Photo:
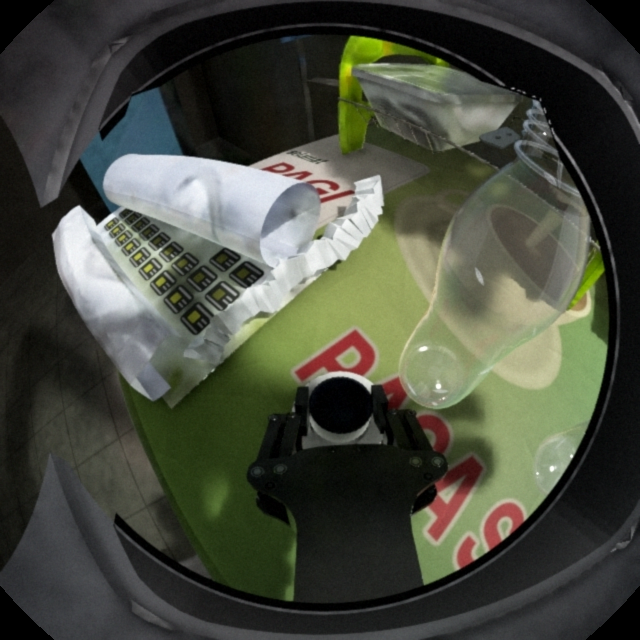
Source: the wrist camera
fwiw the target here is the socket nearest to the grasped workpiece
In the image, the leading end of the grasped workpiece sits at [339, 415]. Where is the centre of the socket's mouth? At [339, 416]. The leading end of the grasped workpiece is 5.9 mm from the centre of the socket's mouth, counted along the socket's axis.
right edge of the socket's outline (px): [371, 415]
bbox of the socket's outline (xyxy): [308, 386, 371, 447]
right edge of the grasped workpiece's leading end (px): [368, 415]
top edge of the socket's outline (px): [339, 386]
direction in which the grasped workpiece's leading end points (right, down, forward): [0.01, 0.68, 0.74]
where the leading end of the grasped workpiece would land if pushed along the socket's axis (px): [339, 417]

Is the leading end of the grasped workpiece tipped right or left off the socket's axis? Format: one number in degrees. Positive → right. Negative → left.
-3

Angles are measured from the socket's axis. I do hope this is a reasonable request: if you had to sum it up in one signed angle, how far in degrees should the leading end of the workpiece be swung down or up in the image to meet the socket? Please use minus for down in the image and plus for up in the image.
+11°
